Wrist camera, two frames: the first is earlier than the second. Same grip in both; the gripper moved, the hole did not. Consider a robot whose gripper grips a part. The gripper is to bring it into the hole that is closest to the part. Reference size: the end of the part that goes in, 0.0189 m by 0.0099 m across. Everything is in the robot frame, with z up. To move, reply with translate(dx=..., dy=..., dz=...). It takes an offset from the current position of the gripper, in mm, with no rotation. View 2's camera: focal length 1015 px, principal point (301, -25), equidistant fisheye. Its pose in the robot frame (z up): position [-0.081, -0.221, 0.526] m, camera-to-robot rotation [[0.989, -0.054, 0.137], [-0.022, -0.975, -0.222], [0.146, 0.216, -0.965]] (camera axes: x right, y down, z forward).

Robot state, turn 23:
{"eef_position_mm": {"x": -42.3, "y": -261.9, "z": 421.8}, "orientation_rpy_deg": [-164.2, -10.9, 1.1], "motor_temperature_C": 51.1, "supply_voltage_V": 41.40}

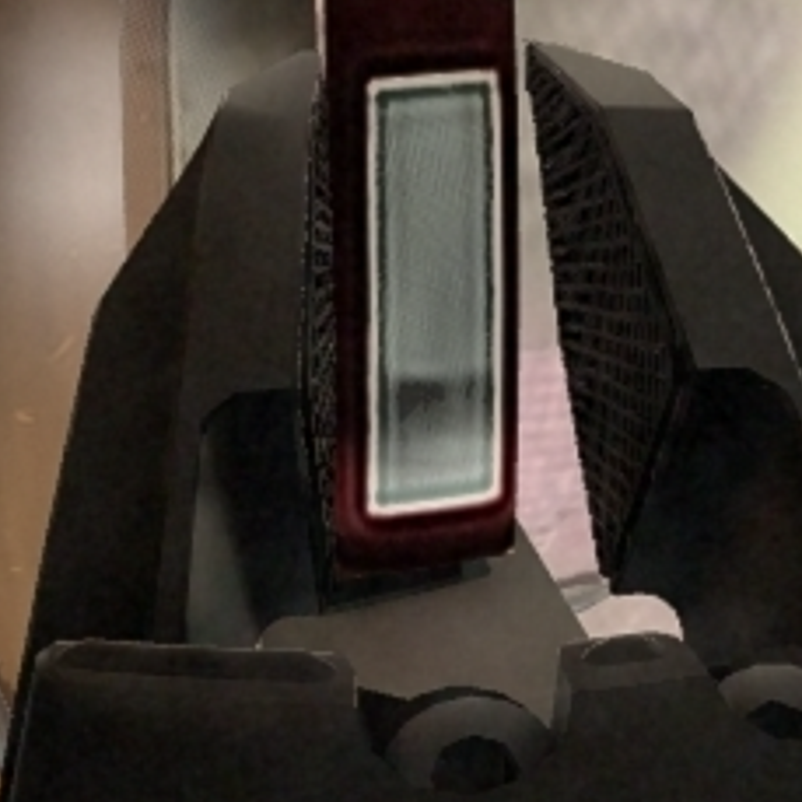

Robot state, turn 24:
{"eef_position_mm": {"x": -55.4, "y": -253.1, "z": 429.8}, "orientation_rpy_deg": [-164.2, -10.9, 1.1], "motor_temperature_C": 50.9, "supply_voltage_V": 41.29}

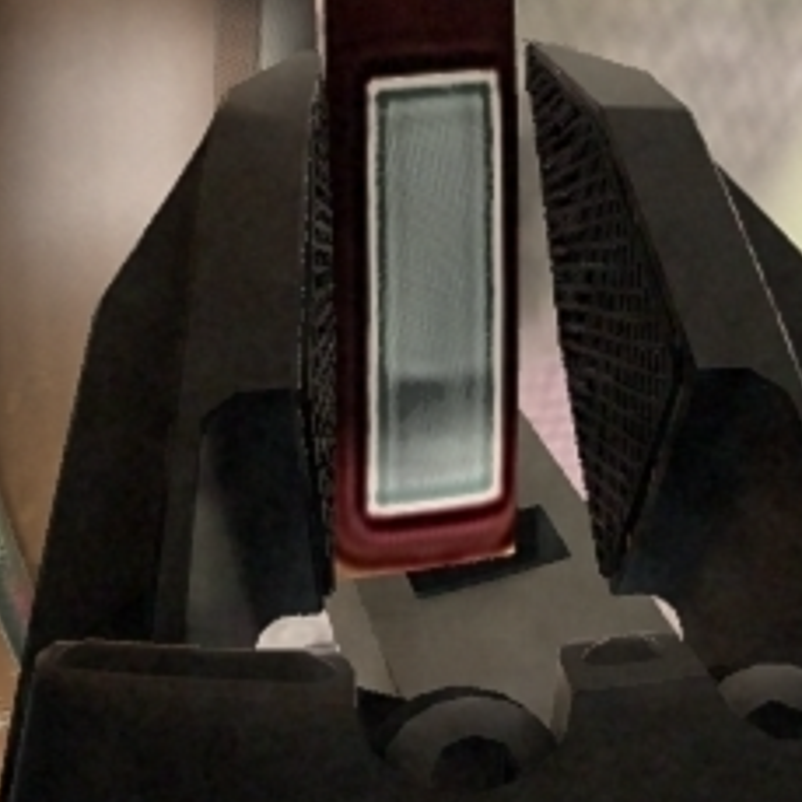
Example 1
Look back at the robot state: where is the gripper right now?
{"x": -55.4, "y": -253.1, "z": 429.8}
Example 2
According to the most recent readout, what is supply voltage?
41.29 V
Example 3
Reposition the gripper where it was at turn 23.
translate(dx=13.1, dy=-8.8, dz=-8.0)
